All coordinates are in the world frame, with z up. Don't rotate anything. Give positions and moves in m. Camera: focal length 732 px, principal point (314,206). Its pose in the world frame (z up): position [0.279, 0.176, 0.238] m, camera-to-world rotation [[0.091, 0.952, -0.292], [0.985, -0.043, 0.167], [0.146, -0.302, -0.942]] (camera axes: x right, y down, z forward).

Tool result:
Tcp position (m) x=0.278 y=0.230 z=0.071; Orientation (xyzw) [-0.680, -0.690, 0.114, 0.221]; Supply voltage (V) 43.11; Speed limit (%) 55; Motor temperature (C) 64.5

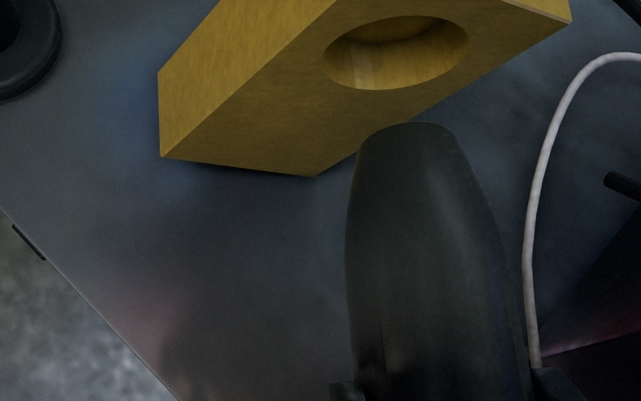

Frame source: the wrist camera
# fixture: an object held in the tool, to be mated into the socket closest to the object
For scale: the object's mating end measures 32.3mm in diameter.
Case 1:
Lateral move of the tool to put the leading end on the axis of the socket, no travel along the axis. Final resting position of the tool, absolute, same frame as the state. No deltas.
x=0.278 y=0.224 z=0.089
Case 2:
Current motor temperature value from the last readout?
64.5 C
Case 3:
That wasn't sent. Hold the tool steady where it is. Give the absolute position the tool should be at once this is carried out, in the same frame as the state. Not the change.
x=0.278 y=0.230 z=0.071
